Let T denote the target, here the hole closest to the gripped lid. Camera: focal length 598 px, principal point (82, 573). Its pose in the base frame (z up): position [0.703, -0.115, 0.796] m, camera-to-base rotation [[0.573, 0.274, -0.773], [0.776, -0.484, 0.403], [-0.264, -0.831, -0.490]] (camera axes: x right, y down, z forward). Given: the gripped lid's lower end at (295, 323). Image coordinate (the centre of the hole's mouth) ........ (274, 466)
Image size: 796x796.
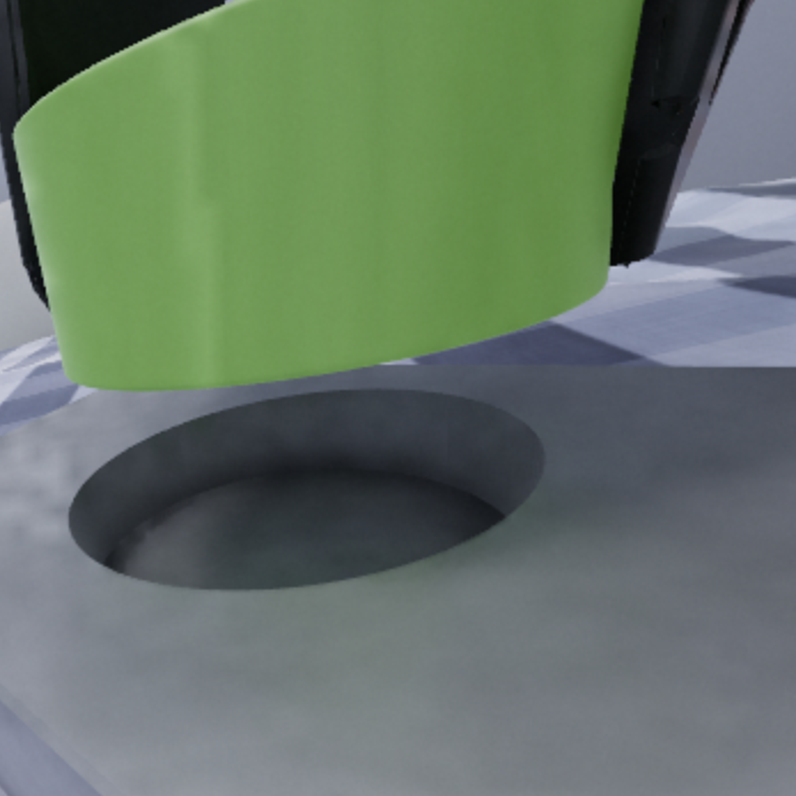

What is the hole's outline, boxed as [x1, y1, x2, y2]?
[69, 388, 544, 590]
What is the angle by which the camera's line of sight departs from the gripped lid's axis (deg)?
81 deg
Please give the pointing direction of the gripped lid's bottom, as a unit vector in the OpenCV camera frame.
[0.21, 0.86, 0.46]
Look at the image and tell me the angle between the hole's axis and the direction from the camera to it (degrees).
66 deg
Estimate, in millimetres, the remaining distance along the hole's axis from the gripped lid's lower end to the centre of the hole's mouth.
16.9 mm
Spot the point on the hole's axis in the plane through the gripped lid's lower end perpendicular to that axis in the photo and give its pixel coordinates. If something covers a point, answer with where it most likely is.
(258, 326)
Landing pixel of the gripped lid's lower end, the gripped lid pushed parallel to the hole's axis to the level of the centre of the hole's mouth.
(308, 471)
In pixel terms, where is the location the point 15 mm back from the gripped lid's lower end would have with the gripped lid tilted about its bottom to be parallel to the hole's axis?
(281, 155)
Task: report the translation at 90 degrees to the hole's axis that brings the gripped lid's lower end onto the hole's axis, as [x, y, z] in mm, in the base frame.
[-4.7, -0.2, 0.0]
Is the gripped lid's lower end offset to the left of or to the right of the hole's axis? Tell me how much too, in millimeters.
Right, 3.8 mm
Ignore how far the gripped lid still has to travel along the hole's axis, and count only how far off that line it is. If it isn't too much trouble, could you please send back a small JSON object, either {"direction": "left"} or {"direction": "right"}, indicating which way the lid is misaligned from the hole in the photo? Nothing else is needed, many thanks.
{"direction": "right"}
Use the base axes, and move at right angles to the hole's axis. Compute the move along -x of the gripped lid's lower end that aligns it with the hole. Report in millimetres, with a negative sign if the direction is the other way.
+4.7
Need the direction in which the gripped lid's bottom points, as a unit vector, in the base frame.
[0.00, -0.07, -1.00]
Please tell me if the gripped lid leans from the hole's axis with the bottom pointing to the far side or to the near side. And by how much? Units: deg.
Near side, 3 deg
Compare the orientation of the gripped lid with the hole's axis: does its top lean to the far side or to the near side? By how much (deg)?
Far side, 3 deg
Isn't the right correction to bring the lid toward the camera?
No
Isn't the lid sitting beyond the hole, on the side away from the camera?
No
